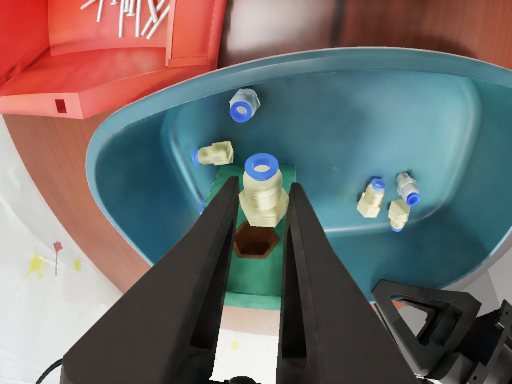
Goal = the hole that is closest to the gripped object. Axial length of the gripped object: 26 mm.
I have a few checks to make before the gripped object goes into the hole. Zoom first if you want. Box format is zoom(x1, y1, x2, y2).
zoom(180, 150, 340, 310)
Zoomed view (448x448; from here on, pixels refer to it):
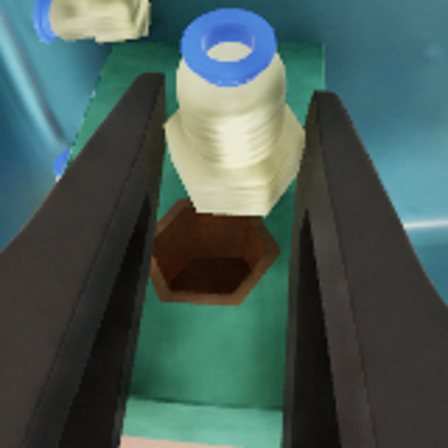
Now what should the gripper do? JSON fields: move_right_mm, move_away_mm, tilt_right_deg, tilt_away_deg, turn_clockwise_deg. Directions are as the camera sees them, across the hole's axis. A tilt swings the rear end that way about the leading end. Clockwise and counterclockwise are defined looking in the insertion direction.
{"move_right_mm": -5.9, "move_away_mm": 0.7, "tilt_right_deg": 0, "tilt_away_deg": 11, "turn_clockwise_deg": 0}
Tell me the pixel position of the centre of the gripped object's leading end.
(236, 165)
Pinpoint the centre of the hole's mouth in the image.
(207, 248)
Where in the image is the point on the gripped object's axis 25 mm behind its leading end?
(228, 45)
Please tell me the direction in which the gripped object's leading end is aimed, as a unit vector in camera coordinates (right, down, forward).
[0.07, 0.60, 0.80]
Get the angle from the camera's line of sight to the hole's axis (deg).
36°
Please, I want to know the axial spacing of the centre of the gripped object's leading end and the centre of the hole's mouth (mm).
20 mm
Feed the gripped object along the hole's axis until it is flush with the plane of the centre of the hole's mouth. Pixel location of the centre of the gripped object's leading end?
(242, 248)
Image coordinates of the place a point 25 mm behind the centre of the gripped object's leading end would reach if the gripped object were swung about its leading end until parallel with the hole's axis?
(224, 18)
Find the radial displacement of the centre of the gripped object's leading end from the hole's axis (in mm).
6 mm
